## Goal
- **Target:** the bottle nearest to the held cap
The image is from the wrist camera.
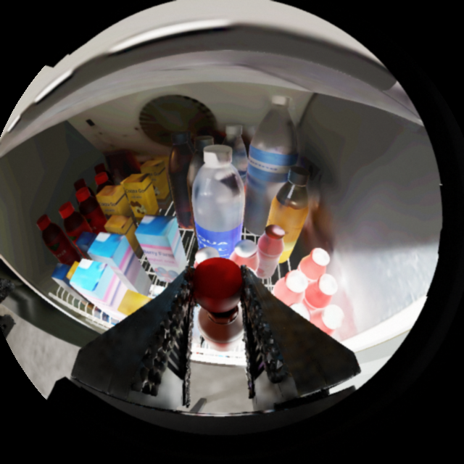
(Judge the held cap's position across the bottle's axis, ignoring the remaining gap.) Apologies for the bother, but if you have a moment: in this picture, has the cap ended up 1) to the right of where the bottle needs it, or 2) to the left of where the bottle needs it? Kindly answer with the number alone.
2

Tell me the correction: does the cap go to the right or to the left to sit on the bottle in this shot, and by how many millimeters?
To the right, 2 millimeters

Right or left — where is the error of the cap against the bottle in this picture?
Left
